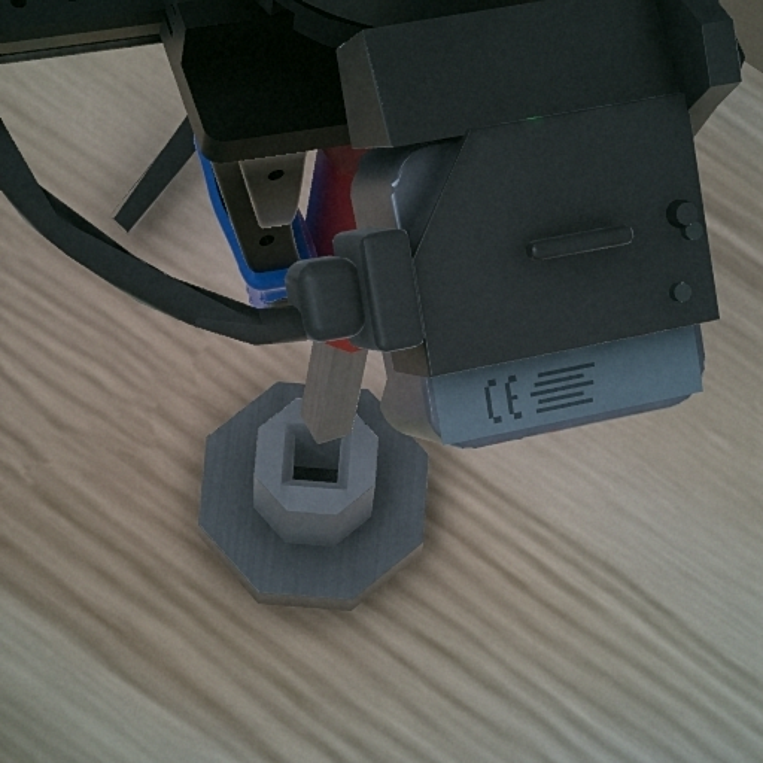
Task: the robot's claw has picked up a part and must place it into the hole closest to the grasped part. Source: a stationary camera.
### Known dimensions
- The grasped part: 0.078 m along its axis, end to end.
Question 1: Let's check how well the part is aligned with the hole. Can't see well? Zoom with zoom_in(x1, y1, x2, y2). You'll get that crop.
zoom_in(160, 350, 480, 670)
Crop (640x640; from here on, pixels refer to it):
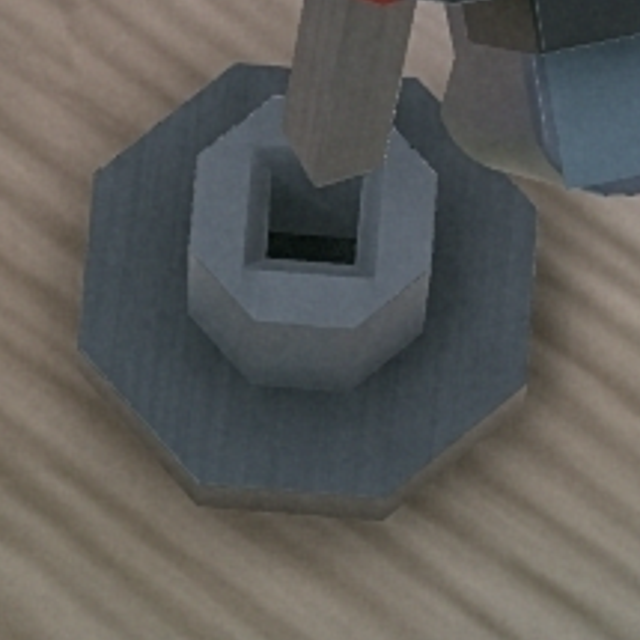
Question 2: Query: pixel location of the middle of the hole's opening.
(313, 211)
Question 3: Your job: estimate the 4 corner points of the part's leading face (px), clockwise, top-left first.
(279, 140), (347, 119), (380, 175), (312, 196)
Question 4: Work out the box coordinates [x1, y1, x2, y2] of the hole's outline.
[248, 149, 378, 273]
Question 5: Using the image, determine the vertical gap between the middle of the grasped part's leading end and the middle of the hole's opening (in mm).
28.0 mm
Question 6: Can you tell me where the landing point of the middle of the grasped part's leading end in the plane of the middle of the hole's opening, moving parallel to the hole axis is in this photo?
(322, 255)
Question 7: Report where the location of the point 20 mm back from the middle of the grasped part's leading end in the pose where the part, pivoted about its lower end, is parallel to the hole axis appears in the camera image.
(335, 81)
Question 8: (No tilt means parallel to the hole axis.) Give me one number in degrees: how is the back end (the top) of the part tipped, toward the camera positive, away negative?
-18.4°
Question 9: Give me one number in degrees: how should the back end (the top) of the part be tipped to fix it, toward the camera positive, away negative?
+18.4°
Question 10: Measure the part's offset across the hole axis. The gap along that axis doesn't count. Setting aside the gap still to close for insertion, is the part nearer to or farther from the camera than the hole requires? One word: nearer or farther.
nearer
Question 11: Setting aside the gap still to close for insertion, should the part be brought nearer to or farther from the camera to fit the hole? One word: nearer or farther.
farther
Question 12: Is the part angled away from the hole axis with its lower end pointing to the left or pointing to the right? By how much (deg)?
left, 4.2°
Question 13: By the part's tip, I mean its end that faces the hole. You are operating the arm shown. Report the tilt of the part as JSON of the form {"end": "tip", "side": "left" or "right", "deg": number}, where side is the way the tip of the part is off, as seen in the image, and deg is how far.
{"end": "tip", "side": "left", "deg": 4.2}
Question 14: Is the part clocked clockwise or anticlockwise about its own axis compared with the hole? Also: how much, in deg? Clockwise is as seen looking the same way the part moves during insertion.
anticlockwise, 28.9°
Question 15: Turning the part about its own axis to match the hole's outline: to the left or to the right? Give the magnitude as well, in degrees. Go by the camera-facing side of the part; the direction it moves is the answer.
left, 28.9°
